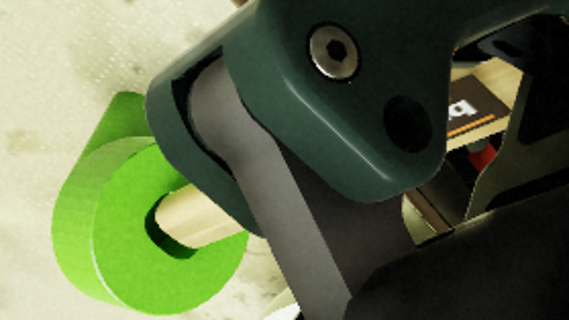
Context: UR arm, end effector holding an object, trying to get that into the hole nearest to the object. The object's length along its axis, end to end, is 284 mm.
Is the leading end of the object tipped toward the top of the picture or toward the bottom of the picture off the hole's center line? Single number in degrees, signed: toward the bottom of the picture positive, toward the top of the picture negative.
14.2

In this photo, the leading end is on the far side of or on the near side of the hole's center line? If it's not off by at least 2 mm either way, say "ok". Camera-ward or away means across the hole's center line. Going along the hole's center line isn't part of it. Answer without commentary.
ok

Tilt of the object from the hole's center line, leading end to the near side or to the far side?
far side

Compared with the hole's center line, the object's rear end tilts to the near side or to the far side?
near side

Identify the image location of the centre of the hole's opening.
(177, 226)

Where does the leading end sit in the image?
(185, 220)

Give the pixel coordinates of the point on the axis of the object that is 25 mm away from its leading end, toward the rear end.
(216, 206)

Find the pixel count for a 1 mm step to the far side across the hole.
2.5

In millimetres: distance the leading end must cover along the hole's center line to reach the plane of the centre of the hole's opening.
5.5 mm

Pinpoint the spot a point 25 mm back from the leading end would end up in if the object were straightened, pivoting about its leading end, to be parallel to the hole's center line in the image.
(225, 226)

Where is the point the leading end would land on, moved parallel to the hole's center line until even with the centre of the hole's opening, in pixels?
(176, 219)

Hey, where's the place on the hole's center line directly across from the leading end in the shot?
(185, 227)
